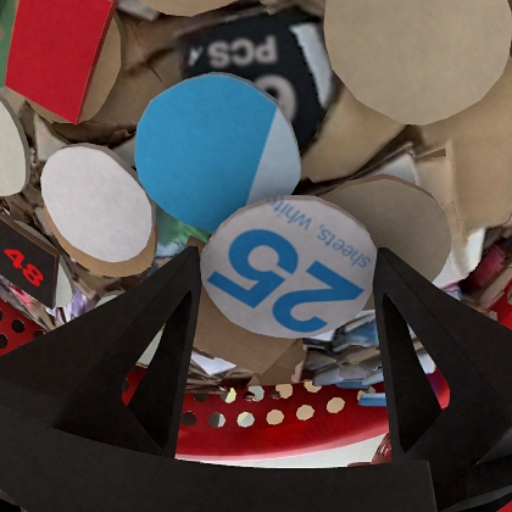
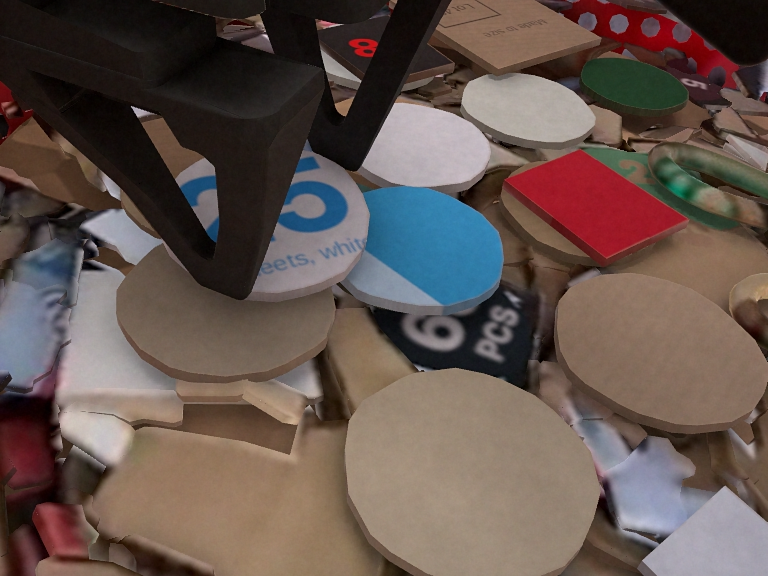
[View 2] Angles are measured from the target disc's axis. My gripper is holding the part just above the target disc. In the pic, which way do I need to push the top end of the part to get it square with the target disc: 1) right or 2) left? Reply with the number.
2

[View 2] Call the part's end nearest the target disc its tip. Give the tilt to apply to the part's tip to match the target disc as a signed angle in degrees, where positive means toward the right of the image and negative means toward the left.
+2°

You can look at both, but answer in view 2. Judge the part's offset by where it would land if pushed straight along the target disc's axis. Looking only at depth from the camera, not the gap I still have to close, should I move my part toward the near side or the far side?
Toward the near side.

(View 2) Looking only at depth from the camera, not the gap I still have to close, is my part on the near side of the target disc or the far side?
It's on the far side.

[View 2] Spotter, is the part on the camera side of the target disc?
No

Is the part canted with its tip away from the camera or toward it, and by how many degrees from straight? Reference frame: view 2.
Tip away from the camera, 7°

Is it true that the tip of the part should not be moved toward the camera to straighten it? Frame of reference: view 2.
No

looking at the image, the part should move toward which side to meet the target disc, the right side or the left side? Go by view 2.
the left side

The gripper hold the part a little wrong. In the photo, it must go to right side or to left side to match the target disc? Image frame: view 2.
Left side
